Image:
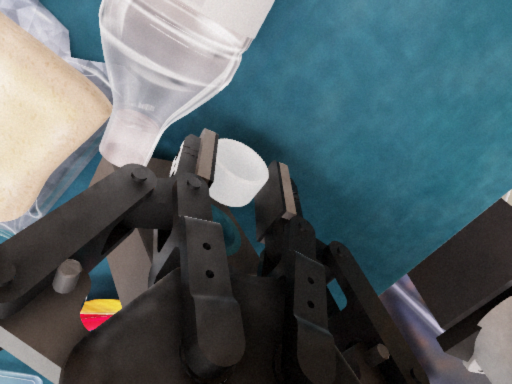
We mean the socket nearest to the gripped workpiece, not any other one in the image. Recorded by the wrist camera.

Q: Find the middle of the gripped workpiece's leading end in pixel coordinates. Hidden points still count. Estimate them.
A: (224, 185)
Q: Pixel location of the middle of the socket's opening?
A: (207, 225)
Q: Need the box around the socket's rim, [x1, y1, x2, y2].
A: [177, 203, 234, 250]
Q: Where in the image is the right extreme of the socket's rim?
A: (233, 243)
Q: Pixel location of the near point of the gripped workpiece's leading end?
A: (213, 200)
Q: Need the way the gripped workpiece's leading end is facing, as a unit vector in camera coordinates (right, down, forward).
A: [-0.50, 0.66, 0.56]
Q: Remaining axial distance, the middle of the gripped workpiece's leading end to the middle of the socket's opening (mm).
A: 23.7 mm
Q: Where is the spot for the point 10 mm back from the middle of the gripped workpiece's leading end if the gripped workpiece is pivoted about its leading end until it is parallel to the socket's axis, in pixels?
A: (234, 170)
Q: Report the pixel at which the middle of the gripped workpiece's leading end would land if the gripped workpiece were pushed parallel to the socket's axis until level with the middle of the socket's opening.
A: (202, 217)
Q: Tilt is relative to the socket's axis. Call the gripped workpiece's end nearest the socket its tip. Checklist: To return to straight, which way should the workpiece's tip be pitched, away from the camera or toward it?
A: The tip should be pitched 10° toward the camera.
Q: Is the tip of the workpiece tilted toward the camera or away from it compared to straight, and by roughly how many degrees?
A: Away from the camera, 10°
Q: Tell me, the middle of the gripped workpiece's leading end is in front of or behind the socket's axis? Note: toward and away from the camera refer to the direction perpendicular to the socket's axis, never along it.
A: behind
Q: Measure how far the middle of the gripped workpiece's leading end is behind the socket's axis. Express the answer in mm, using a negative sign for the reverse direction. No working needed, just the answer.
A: +3.2
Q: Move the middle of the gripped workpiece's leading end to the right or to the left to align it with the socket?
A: right
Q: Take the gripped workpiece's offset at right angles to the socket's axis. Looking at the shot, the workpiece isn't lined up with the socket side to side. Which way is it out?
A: Left
